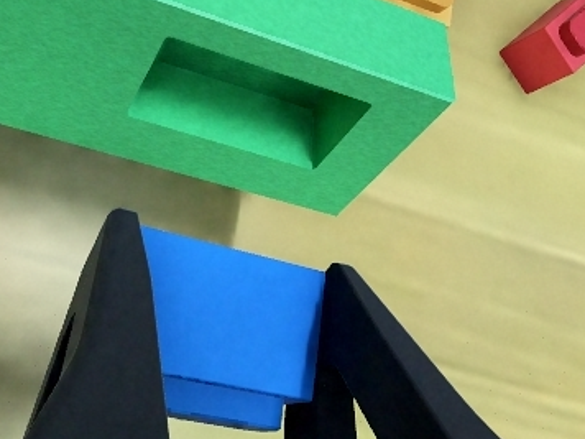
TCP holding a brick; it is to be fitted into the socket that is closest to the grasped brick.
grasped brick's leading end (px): (212, 259)
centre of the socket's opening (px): (247, 109)
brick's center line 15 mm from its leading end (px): (198, 357)
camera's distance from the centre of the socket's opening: 14.3 cm
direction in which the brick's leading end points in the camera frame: [0.13, -0.96, 0.26]
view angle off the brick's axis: 75°
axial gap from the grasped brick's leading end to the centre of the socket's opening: 29 mm
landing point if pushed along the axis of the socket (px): (219, 108)
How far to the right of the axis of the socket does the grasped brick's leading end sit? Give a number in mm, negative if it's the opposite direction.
-5
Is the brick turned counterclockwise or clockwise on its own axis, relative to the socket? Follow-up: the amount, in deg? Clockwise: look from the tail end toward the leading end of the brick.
1° clockwise
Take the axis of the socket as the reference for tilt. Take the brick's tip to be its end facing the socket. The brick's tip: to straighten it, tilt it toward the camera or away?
Away, by 15°.
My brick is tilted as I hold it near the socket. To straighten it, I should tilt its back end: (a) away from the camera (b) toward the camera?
b
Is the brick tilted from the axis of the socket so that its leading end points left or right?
right
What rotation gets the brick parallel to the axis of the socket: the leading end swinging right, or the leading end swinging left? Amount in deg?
6° left
